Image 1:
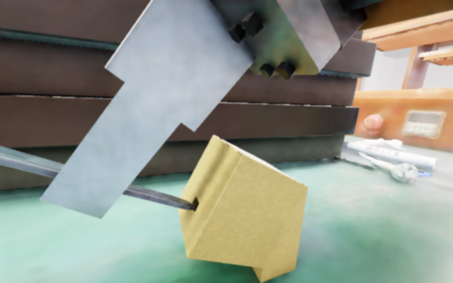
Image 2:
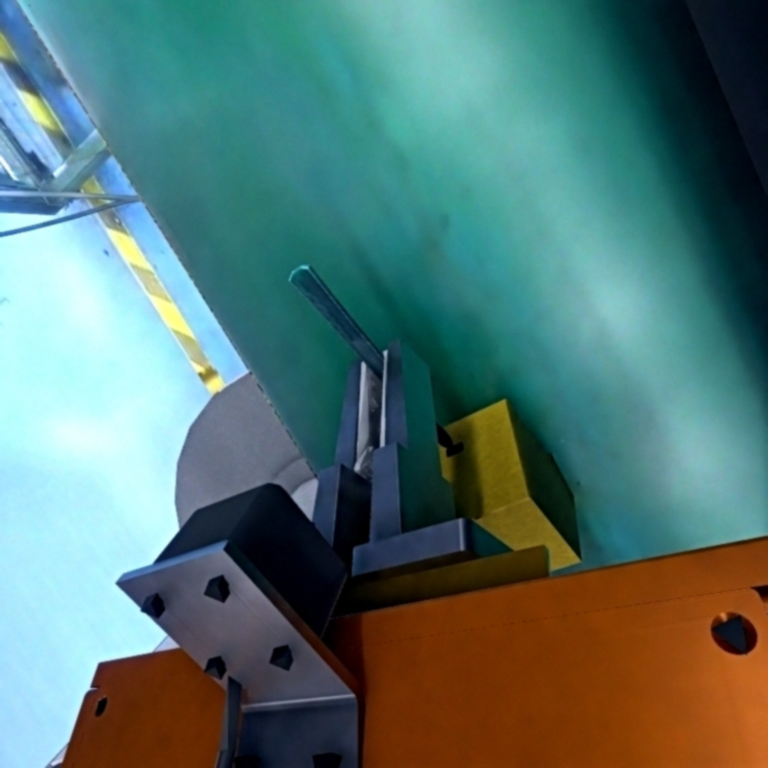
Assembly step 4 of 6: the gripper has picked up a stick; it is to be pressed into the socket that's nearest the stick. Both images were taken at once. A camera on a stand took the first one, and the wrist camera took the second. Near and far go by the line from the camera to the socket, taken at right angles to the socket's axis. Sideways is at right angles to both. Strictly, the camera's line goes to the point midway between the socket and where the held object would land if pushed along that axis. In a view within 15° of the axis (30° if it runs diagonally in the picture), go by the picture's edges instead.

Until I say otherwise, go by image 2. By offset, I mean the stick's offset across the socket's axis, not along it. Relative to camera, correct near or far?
Near
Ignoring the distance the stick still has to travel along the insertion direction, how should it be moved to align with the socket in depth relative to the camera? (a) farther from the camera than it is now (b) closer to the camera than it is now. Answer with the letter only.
b
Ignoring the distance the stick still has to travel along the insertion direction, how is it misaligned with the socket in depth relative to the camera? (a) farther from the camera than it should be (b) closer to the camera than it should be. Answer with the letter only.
a
